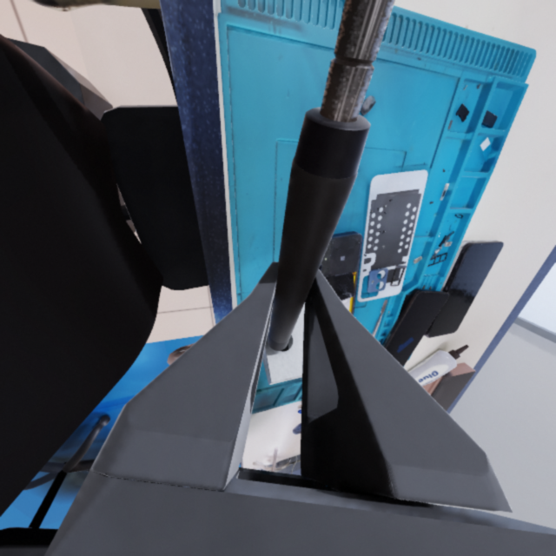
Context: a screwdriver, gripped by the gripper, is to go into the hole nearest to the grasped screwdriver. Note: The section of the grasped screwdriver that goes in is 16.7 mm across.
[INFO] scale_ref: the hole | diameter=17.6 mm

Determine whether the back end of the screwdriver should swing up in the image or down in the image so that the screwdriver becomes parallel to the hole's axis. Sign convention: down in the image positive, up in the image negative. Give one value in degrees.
7.0
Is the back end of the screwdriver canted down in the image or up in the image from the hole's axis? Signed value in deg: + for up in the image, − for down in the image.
7.0
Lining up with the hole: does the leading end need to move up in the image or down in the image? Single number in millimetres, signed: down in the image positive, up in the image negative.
-1
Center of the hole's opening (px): (282, 340)
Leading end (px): (277, 341)
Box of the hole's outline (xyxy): [272, 330, 293, 351]
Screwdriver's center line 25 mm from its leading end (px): (281, 328)
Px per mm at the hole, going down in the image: 1.2
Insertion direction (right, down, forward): [-0.08, 0.50, 0.86]
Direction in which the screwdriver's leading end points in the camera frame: [-0.09, 0.60, 0.79]
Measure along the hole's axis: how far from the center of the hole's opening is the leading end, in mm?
Can't tell exactly from nearly end-on: probably 0 to 9 mm. A look from the side would help.
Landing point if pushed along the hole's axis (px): (277, 341)
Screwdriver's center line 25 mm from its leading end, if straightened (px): (280, 333)
